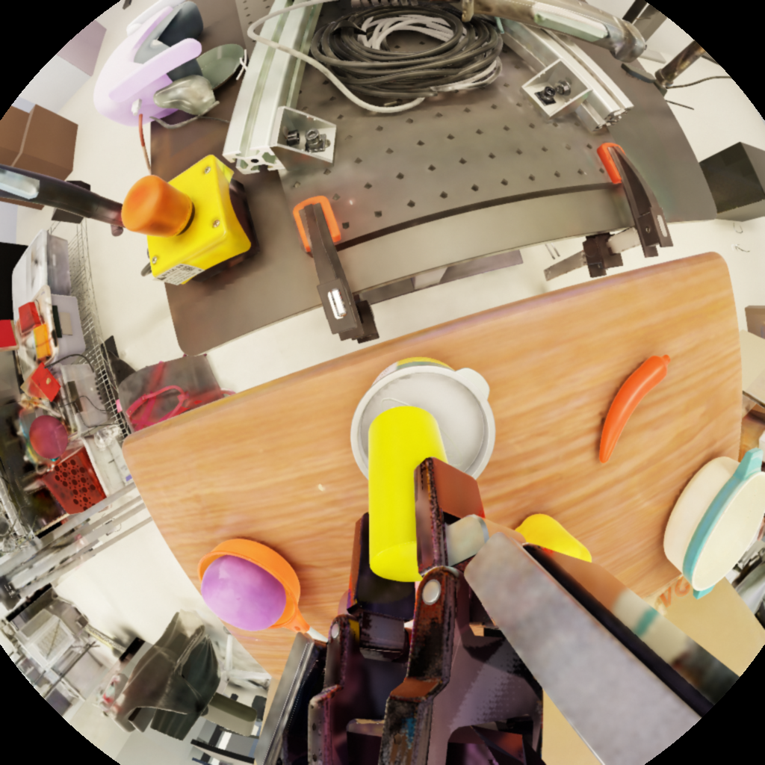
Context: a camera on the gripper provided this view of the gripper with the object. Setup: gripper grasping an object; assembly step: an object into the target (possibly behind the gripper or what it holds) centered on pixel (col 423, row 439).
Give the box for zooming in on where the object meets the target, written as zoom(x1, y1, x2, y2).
zoom(260, 310, 550, 600)
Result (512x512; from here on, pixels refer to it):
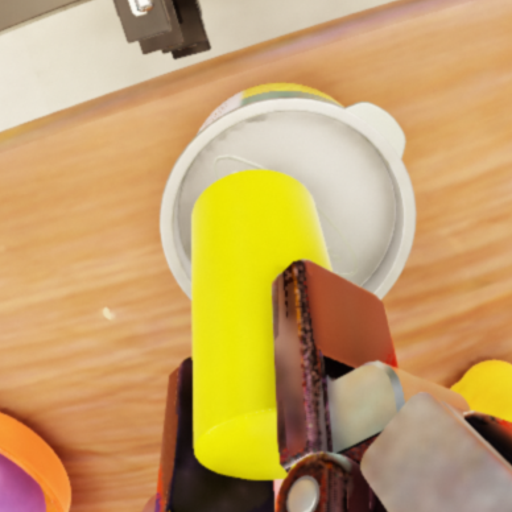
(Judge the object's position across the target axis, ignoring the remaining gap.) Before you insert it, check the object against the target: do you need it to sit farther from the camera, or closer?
Farther
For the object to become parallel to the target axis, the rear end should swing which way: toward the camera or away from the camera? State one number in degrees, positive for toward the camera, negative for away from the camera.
24
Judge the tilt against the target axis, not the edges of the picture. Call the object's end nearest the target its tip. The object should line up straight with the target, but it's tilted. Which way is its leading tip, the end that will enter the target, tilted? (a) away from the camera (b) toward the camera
b
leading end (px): (253, 218)
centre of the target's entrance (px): (289, 228)
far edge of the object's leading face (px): (257, 260)
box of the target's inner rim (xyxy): [173, 111, 403, 329]
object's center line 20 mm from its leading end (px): (261, 280)
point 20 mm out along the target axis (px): (294, 257)
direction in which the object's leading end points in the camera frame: [-0.03, -0.54, 0.84]
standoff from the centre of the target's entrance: 6.8 mm
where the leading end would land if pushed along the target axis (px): (254, 209)
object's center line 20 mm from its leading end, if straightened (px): (253, 248)
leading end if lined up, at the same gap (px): (291, 237)
